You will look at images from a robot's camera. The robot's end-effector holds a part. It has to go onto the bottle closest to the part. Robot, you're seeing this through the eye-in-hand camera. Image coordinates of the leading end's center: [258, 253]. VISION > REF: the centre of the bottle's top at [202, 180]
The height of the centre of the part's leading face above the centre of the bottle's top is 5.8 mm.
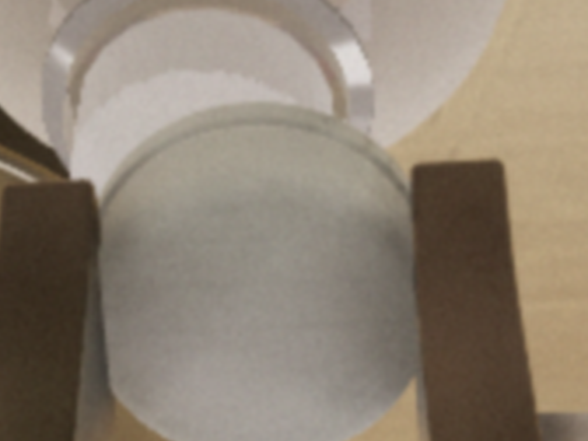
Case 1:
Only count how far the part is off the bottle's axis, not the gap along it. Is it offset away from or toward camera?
Away
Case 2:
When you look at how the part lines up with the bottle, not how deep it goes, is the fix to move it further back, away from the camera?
No
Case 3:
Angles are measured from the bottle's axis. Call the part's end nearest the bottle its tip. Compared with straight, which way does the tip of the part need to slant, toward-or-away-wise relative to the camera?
Toward the camera
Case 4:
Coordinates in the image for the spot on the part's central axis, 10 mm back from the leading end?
[258, 318]
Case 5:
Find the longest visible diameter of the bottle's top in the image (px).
264 px
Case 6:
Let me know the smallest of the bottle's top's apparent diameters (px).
208 px
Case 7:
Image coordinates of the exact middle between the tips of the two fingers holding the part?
[258, 276]
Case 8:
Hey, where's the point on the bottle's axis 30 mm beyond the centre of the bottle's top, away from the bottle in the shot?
[187, 432]
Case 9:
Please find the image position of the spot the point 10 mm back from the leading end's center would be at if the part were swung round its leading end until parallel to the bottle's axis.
[256, 334]
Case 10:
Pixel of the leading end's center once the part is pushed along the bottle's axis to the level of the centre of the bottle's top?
[259, 209]
